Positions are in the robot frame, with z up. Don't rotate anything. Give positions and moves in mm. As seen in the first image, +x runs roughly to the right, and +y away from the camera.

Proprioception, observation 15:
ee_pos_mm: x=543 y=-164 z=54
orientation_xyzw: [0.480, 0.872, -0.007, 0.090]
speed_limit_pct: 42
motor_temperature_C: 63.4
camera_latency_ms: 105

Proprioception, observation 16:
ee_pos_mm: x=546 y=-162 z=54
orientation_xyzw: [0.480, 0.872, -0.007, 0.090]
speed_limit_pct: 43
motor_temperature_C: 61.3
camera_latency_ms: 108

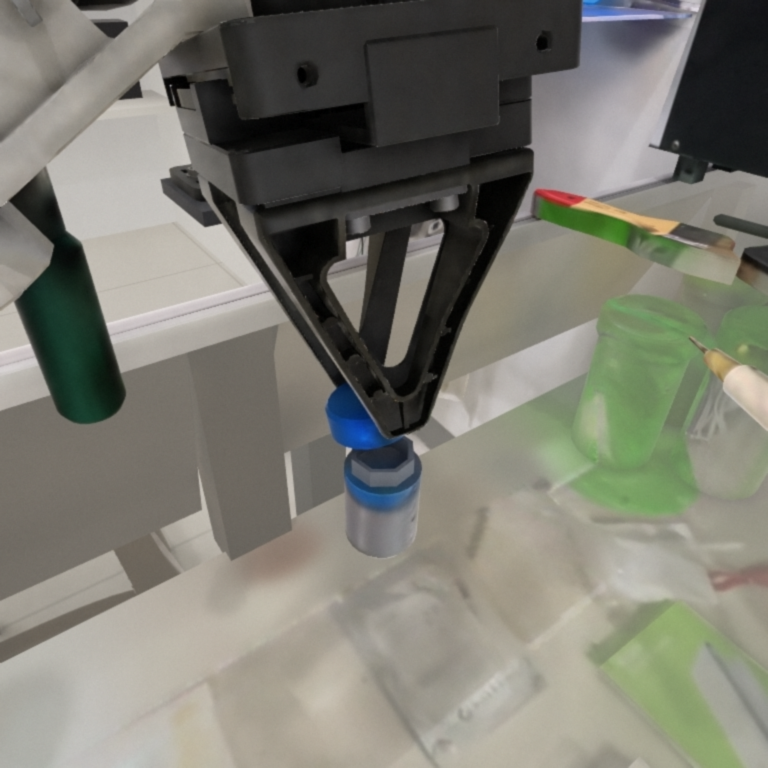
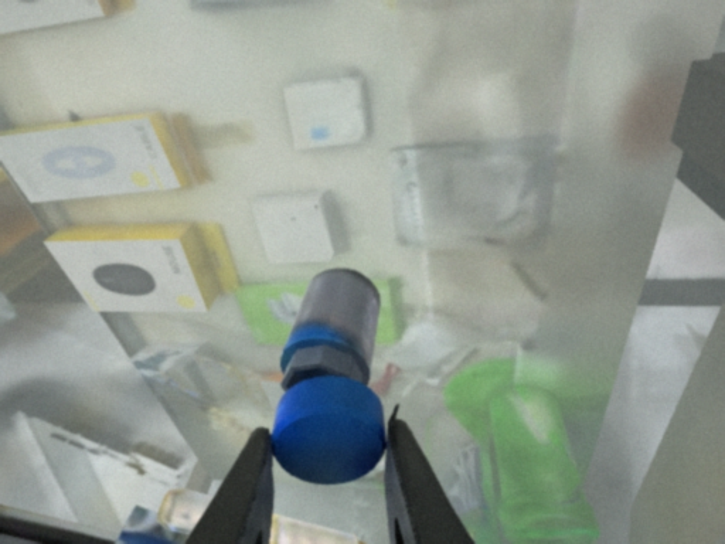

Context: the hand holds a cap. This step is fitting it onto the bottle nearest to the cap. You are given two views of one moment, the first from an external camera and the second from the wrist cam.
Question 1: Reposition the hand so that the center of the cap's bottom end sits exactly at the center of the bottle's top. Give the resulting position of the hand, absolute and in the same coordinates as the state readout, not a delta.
x=550 y=-165 z=46
